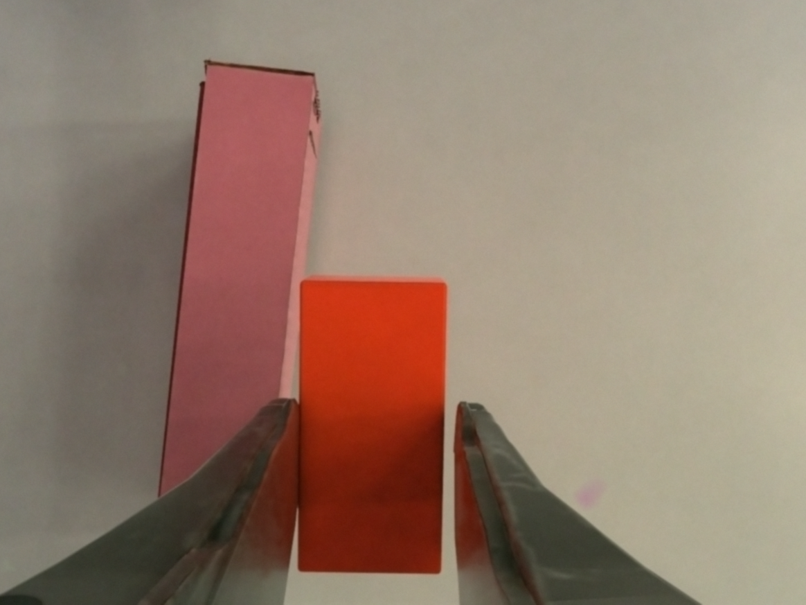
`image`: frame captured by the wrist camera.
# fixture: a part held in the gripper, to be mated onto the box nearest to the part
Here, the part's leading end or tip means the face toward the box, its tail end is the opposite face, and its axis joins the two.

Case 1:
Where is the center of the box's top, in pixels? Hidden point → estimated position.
(228, 341)
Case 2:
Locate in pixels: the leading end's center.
(374, 411)
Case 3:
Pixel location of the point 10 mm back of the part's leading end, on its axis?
(372, 424)
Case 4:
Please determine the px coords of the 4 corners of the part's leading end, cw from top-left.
(308, 274), (444, 276), (438, 544), (306, 542)
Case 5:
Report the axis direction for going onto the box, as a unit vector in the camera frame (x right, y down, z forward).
[-0.01, -0.01, 1.00]
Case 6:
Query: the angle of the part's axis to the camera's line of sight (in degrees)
14
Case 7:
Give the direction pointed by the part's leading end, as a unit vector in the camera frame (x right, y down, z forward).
[0.00, -0.07, 1.00]
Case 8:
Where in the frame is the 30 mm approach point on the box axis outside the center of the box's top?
(195, 356)
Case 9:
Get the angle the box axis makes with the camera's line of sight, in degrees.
13
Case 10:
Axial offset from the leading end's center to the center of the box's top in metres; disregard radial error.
Can't tell exactly from nearly end-on: probably 0.0310 to 0.0510 m. A side view would help.
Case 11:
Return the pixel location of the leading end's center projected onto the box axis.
(190, 358)
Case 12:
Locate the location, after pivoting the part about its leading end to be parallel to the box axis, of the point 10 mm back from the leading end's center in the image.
(372, 421)
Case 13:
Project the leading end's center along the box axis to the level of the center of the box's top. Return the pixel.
(378, 384)
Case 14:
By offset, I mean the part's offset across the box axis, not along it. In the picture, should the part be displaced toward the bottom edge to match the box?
No
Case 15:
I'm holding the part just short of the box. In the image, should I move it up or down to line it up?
up
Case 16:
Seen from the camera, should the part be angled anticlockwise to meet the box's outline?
No
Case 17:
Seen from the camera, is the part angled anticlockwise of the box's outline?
Yes
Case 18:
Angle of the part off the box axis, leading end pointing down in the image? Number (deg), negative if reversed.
-3
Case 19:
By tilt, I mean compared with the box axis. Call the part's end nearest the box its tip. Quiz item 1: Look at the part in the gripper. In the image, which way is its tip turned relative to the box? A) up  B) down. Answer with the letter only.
A
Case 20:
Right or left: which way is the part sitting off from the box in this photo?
right
